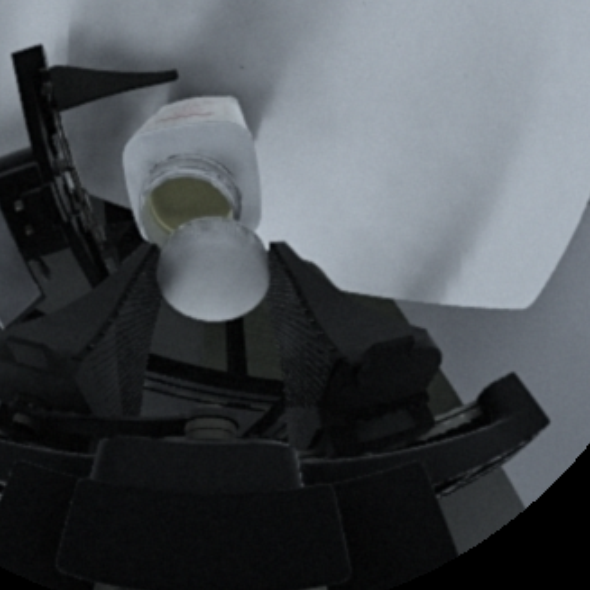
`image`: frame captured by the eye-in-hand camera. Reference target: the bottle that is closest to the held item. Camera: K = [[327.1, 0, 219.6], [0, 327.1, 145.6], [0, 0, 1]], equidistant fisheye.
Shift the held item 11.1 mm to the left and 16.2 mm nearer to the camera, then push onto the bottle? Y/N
Yes. It's already straight, so go ahead.
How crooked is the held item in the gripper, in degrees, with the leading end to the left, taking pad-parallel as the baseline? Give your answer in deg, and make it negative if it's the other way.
0.3
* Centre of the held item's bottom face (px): [213, 264]
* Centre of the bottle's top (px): [187, 219]
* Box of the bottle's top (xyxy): [138, 173, 237, 260]
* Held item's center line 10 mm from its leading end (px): [213, 280]
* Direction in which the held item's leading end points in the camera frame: [-0.01, -0.23, 0.97]
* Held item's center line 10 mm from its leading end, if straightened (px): [213, 280]
